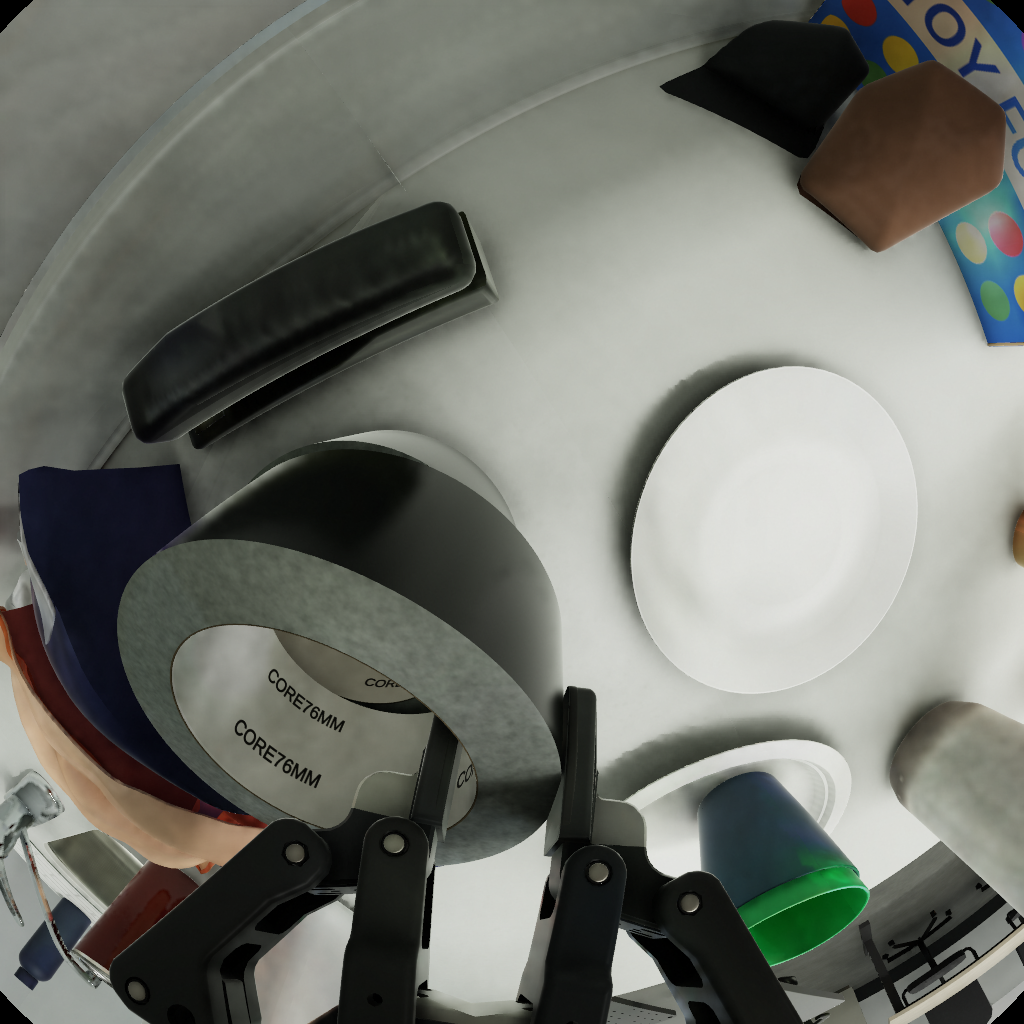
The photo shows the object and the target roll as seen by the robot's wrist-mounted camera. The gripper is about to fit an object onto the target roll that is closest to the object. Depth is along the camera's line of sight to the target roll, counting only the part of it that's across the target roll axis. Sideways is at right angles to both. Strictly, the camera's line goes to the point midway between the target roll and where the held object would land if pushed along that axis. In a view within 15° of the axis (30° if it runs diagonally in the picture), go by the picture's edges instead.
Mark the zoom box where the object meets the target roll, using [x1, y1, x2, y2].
[130, 240, 740, 850]
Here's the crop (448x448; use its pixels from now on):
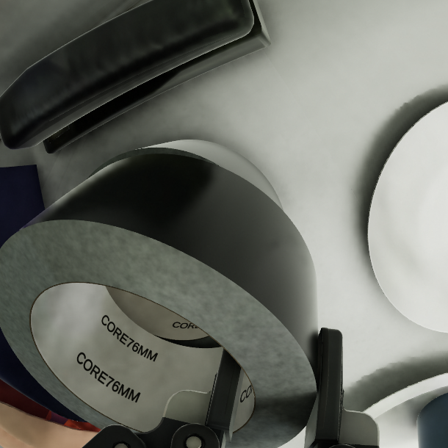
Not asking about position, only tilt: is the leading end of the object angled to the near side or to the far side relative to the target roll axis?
near side
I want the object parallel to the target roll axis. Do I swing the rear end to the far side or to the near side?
near side
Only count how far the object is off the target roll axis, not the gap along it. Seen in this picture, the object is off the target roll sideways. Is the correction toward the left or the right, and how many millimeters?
Toward the left, 9.4 mm
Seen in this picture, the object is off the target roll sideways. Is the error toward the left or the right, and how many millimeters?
Toward the right, 9.4 mm
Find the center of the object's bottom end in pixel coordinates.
[179, 285]
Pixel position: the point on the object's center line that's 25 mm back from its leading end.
[159, 325]
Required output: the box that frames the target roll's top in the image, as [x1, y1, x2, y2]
[65, 147, 284, 364]
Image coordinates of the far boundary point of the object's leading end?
[129, 344]
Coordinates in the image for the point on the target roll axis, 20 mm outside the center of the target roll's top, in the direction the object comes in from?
[147, 289]
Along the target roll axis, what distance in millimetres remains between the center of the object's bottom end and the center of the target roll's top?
10.8 mm
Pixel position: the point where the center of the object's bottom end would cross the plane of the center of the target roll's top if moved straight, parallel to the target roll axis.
[186, 274]
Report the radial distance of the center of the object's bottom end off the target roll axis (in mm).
11.0
